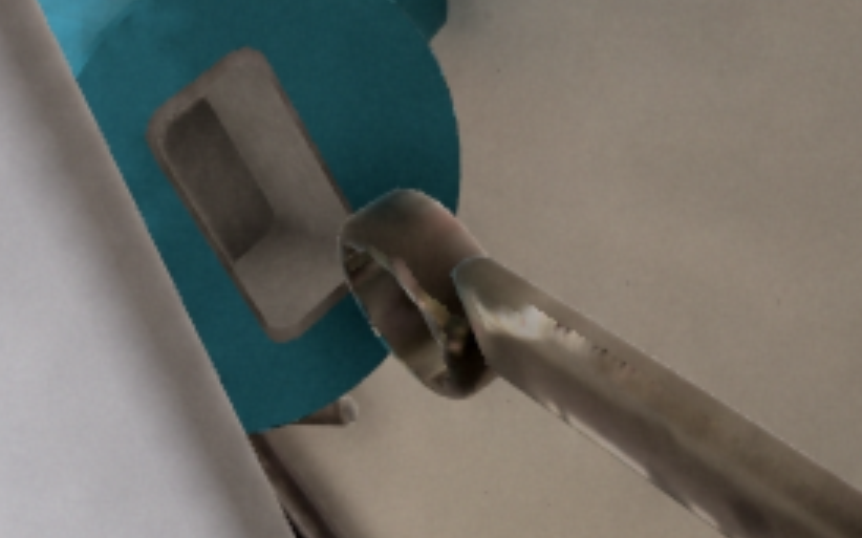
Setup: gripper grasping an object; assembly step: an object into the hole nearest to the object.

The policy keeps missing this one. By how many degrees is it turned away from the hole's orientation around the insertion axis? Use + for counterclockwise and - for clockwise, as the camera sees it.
-4°

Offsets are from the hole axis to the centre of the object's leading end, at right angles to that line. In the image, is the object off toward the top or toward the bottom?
Bottom

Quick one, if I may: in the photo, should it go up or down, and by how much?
Up, 2 mm

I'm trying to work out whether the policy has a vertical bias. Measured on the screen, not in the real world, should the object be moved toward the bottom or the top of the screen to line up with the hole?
Top

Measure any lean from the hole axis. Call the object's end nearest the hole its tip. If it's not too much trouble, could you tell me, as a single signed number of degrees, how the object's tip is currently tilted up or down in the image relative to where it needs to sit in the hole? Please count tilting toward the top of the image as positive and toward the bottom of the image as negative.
+7°

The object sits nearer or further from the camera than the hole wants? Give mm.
Further, 14 mm.

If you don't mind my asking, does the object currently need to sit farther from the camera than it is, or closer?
closer
